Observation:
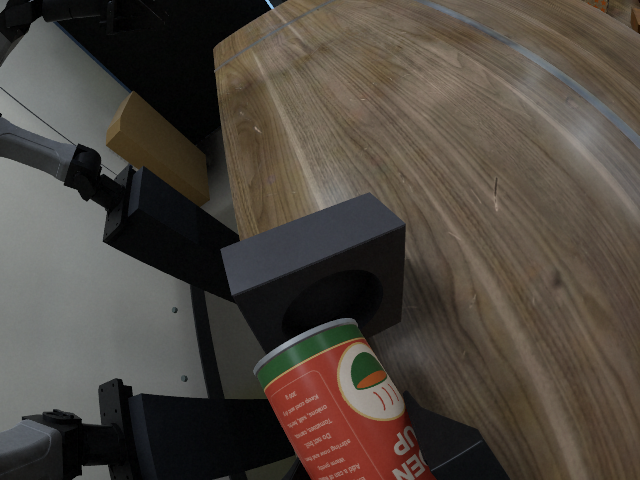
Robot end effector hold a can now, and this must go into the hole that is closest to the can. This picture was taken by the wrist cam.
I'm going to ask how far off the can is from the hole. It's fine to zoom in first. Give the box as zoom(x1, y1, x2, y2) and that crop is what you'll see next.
zoom(80, 130, 430, 480)
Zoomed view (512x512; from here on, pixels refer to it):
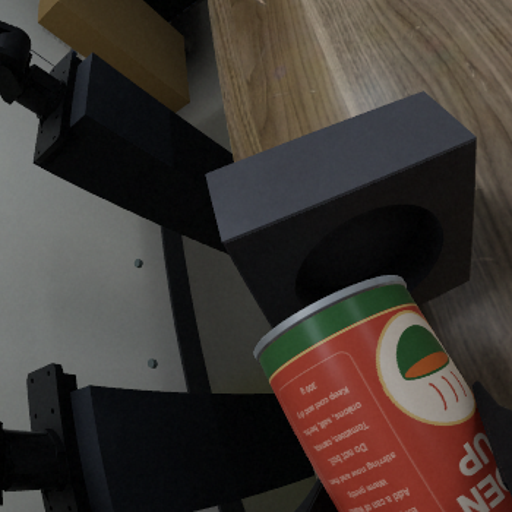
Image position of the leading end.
(330,320)
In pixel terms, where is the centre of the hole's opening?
(373,268)
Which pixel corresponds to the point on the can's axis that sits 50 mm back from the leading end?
(392,429)
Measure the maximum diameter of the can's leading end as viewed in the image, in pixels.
167 px
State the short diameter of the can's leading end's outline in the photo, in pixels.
41 px
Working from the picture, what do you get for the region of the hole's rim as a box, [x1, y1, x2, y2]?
[294, 204, 443, 320]
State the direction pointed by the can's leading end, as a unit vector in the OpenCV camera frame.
[-0.47, -0.73, 0.50]
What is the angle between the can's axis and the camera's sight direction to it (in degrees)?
76°
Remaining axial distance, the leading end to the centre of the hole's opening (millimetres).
12.4 mm
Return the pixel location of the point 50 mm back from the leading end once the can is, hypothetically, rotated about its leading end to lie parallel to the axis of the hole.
(383,427)
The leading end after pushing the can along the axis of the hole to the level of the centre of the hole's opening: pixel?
(319,298)
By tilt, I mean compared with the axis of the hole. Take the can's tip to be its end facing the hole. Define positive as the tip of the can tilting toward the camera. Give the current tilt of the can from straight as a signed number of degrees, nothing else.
18
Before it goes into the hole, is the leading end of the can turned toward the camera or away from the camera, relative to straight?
toward
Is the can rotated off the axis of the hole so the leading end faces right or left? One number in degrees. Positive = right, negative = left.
-2
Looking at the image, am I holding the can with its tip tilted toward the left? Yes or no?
Yes
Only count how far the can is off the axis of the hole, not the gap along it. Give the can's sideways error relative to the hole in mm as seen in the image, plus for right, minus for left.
-25.4 mm
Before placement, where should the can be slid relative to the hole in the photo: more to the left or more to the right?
It should be slid more to the right.
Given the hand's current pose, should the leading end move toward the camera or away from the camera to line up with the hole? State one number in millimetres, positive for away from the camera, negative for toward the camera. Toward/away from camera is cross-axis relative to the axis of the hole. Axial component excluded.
-1.5
